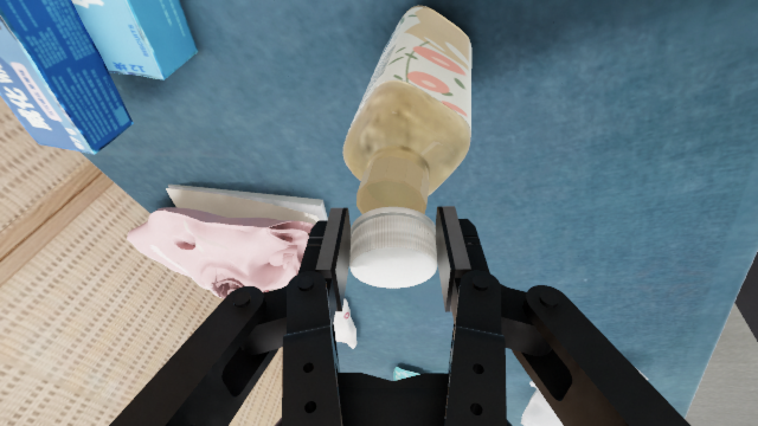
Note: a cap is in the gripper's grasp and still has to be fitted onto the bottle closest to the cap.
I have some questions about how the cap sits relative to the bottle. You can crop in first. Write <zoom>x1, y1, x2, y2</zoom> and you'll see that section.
<zoom>320, 160, 460, 300</zoom>
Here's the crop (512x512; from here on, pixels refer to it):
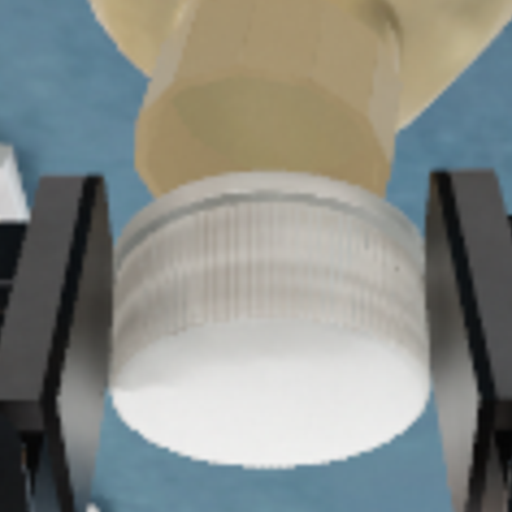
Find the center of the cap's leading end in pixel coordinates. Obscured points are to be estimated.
(268, 265)
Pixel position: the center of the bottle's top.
(259, 166)
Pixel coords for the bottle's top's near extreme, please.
(280, 69)
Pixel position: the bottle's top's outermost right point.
(388, 194)
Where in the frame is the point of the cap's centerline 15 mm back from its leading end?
(269, 373)
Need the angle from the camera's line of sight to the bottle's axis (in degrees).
45°
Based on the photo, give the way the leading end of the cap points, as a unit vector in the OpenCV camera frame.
[0.02, -0.79, 0.61]
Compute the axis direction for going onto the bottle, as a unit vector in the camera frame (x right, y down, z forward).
[0.18, -0.70, 0.69]
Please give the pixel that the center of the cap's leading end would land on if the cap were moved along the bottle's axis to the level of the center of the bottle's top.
(280, 206)
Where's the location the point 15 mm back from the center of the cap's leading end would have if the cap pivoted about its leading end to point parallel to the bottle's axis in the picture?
(247, 362)
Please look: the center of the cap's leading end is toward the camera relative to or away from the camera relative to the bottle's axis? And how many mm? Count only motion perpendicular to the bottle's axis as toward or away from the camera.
away, 6.4 mm
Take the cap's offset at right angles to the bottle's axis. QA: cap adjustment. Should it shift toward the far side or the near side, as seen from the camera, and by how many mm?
Near side, 6.4 mm
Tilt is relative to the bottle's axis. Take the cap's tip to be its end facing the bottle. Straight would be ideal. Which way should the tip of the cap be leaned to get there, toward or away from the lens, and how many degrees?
Away from the lens, 6°
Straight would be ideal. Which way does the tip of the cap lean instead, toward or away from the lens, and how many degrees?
Toward the lens, 6°
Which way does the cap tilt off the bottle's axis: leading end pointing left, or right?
left
